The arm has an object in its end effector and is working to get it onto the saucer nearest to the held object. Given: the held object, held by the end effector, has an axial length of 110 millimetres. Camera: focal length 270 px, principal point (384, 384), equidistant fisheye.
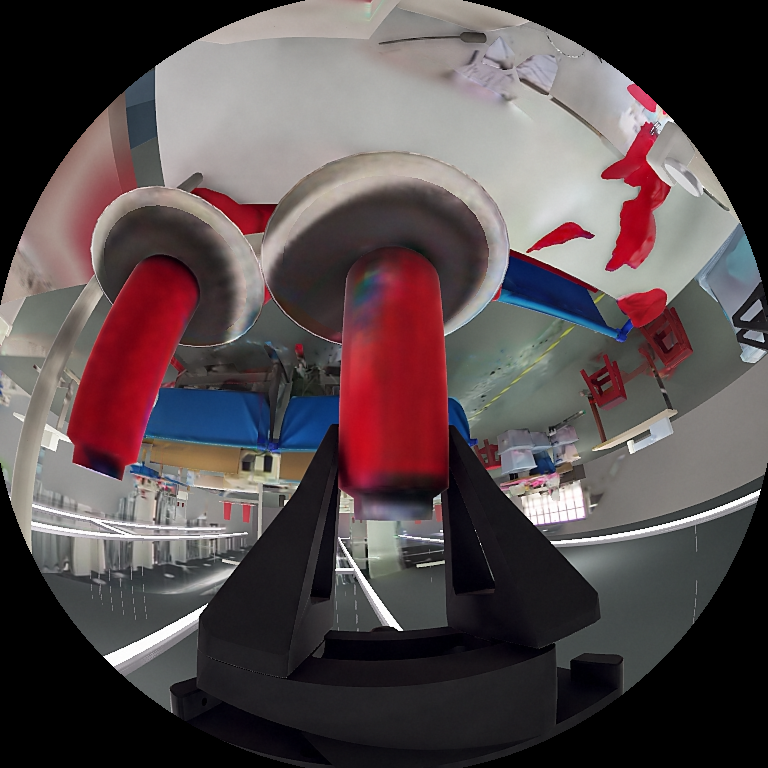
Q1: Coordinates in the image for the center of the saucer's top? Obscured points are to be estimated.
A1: (387, 274)

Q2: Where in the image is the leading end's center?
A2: (392, 281)

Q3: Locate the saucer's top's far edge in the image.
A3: (396, 348)

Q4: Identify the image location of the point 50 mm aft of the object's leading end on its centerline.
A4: (393, 362)

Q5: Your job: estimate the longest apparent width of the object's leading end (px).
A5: 88 px

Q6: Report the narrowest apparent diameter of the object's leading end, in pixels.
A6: 66 px

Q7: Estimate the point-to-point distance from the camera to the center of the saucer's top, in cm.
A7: 14.5 cm

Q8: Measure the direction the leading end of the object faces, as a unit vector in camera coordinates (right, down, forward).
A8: [0.01, -0.88, 0.48]

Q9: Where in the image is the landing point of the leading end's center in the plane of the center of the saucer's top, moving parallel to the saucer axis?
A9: (392, 276)

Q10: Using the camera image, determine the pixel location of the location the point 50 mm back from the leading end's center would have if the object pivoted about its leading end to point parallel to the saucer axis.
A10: (401, 361)

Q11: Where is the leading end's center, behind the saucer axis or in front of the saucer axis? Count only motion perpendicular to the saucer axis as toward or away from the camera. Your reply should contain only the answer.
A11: behind

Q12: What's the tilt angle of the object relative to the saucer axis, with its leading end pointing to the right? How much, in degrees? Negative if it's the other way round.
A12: +3.9

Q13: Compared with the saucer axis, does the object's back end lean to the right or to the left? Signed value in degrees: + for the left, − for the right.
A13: +3.9

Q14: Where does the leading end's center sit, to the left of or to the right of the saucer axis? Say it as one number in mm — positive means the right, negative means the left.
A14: +2.3
